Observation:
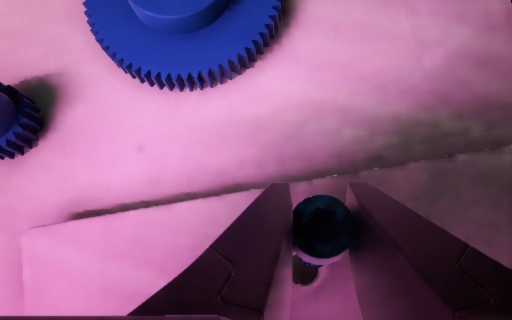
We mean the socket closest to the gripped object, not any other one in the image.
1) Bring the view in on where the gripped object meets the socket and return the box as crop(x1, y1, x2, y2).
crop(270, 190, 370, 290)
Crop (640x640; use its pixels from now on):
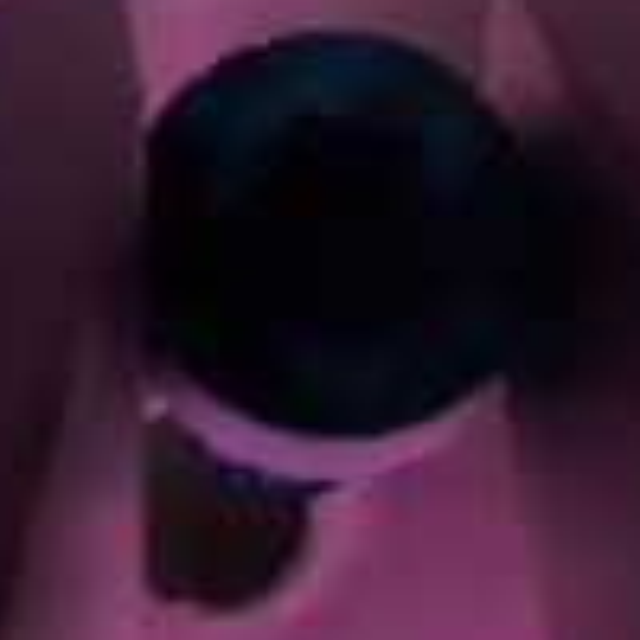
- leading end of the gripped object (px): (282, 392)
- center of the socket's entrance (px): (214, 498)
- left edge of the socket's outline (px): (103, 498)
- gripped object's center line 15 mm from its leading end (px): (306, 314)
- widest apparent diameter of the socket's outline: 225 px
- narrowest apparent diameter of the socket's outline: 217 px
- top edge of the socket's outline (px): (212, 386)
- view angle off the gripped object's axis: 11°
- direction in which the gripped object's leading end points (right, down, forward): [0.05, 0.34, 0.94]
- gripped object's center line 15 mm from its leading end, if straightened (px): (298, 372)
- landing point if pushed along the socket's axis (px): (274, 402)
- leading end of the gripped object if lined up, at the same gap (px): (218, 495)
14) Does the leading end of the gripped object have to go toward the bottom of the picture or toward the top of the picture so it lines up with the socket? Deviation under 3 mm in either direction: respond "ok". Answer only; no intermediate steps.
down
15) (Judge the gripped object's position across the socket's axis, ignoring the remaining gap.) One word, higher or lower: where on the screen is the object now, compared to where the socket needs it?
higher
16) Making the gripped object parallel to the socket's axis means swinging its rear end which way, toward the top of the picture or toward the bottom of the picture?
down
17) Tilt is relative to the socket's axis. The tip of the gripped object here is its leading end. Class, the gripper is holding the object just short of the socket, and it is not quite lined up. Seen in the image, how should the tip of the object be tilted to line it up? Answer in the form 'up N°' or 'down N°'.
up 7°
